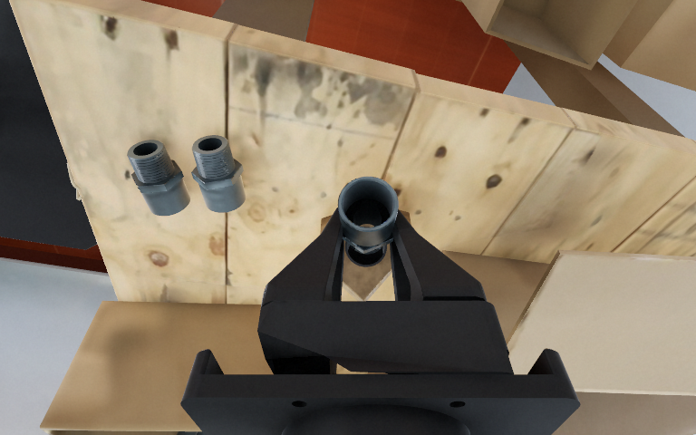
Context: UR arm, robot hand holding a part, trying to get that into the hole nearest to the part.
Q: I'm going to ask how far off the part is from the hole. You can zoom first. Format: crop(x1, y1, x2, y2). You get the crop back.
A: crop(310, 190, 420, 300)
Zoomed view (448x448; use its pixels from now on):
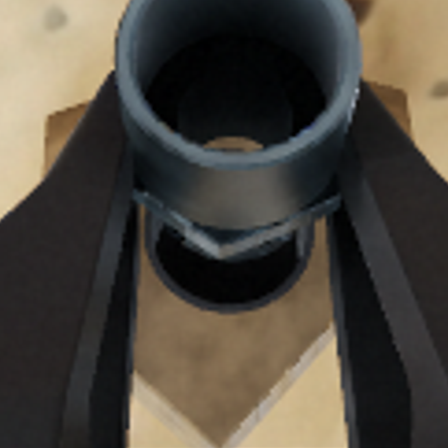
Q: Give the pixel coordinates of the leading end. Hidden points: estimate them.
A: (232, 185)
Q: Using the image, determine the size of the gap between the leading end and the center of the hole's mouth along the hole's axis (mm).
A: 29.2 mm
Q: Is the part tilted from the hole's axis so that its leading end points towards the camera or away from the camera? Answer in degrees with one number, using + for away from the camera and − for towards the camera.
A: -1
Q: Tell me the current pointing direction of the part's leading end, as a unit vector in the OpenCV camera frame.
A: [0.03, 0.37, 0.93]
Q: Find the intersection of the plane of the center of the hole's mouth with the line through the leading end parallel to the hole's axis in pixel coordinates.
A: (227, 247)
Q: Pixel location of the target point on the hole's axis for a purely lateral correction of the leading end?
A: (233, 165)
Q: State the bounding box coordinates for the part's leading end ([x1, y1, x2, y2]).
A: [151, 110, 312, 262]
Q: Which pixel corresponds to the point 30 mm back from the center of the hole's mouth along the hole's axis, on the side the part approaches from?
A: (233, 162)
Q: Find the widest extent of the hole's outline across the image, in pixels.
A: 154 px
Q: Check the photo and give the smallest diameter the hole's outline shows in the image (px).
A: 146 px
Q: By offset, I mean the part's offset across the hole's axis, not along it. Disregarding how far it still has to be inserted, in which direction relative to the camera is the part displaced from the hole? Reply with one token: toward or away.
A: toward
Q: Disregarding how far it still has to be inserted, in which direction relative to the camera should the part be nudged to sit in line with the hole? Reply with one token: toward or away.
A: away
